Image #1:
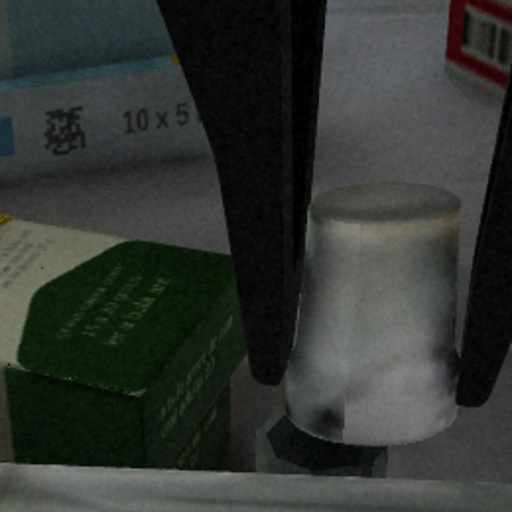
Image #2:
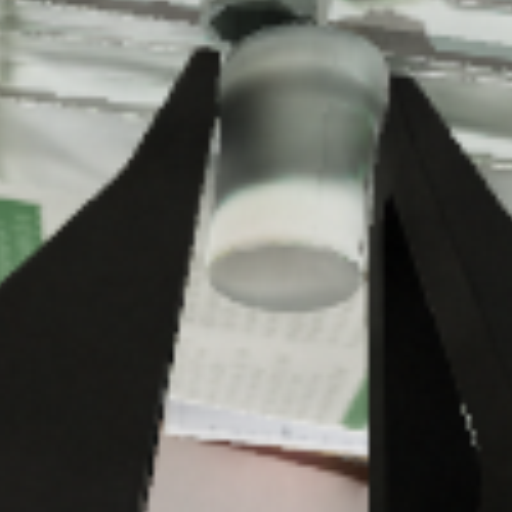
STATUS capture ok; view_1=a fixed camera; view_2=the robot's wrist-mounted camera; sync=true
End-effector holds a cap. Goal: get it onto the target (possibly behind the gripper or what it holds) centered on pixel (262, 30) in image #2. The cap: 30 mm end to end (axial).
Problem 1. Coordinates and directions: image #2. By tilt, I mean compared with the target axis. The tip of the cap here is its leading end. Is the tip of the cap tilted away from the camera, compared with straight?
Yes

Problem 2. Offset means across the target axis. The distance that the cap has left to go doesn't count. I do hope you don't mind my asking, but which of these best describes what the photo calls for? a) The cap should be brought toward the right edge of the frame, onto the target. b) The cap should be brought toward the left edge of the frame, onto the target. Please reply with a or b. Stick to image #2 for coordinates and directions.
b

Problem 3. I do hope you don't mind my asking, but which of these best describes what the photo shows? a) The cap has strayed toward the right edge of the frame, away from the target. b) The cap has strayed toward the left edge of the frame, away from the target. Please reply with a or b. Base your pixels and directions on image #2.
a

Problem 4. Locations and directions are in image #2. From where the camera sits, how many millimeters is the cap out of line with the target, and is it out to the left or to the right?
6 mm, to the right
